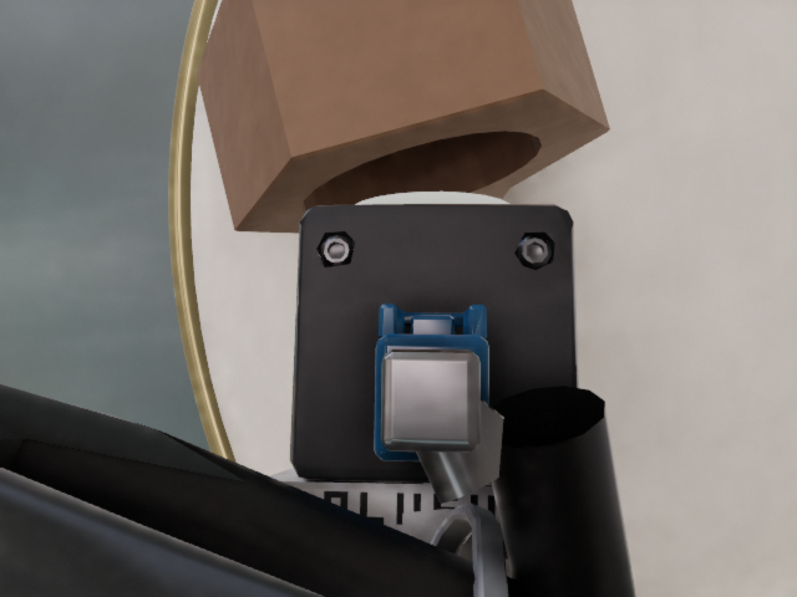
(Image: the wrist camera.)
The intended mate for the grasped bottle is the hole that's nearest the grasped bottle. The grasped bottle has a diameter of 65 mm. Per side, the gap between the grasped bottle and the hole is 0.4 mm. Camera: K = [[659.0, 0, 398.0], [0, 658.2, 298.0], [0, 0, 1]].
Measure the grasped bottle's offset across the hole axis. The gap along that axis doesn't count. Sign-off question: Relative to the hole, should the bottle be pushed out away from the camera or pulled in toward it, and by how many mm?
In toward the camera, 10.7 mm
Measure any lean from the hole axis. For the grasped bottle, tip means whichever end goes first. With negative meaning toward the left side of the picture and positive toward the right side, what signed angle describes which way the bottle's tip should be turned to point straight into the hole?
-14.4°
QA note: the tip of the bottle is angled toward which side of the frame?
Right
